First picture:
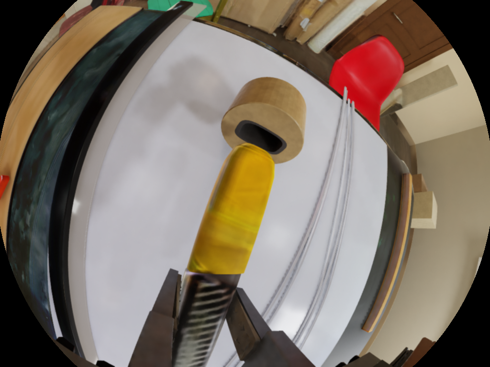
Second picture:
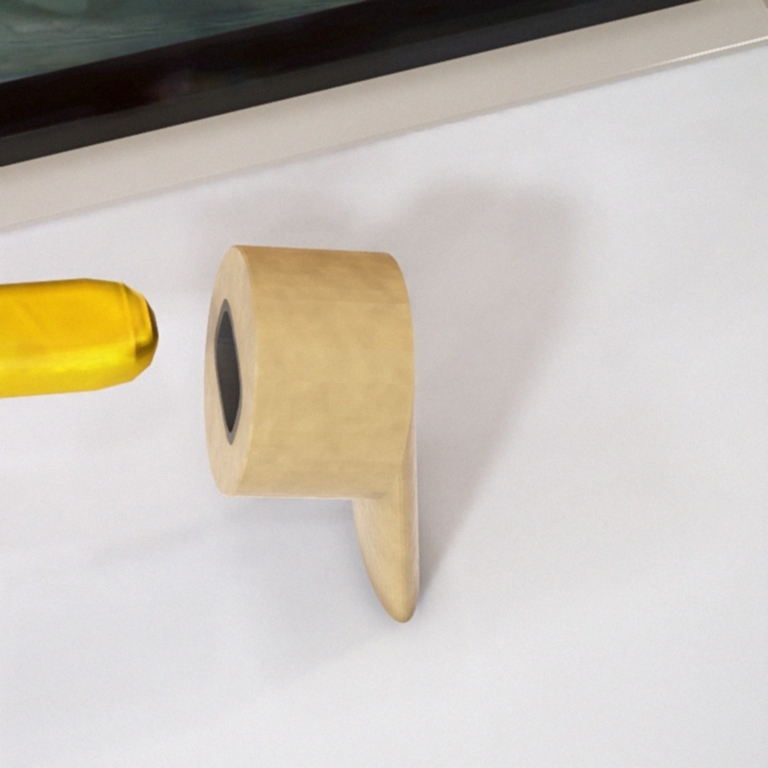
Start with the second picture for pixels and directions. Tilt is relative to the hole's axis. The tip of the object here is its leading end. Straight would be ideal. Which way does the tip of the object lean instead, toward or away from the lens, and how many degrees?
Toward the lens, 3.3°
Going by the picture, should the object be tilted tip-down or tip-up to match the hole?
tip-down
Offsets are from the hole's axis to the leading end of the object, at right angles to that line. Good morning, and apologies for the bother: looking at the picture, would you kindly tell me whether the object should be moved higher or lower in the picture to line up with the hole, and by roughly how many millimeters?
Lower, by 9.2 mm
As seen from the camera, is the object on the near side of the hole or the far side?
near
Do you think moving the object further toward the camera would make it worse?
Yes
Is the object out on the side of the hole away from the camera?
No
